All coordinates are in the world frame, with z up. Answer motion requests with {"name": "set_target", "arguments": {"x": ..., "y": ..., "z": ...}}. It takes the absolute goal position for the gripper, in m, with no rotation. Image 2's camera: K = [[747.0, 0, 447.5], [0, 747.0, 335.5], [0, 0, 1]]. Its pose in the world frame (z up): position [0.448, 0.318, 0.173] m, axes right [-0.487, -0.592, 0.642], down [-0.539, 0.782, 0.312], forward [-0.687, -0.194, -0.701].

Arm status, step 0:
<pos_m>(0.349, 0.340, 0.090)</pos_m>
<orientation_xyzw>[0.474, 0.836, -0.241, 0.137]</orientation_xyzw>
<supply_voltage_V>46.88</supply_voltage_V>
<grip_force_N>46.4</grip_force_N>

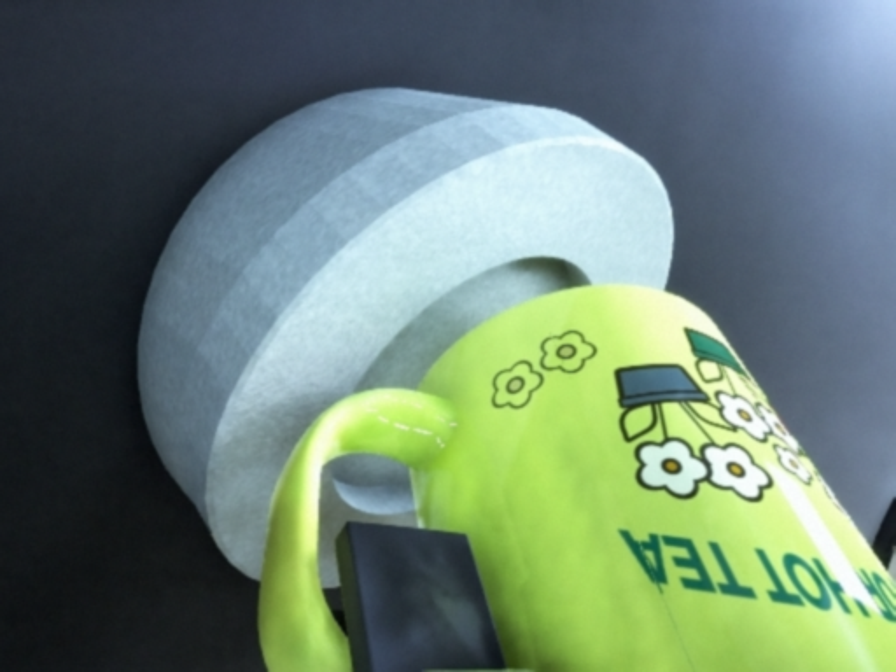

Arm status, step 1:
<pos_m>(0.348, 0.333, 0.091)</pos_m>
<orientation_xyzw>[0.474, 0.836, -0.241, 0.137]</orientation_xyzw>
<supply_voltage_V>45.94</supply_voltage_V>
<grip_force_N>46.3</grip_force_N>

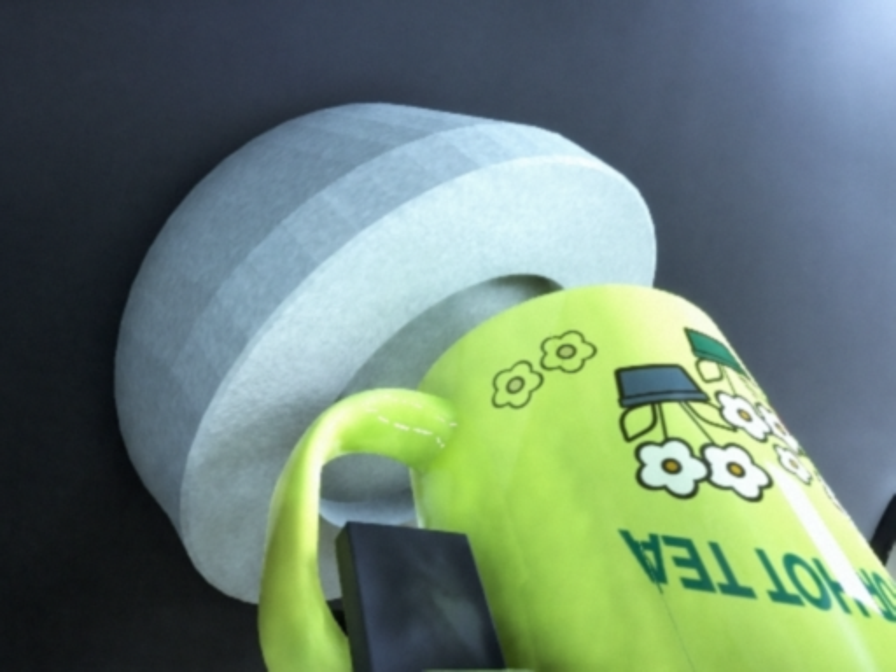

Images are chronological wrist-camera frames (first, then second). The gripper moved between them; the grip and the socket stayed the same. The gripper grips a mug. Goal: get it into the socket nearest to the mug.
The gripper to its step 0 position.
{"name": "set_target", "arguments": {"x": 0.349, "y": 0.340, "z": 0.090}}

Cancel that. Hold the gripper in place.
{"name": "set_target", "arguments": {"x": 0.348, "y": 0.333, "z": 0.091}}
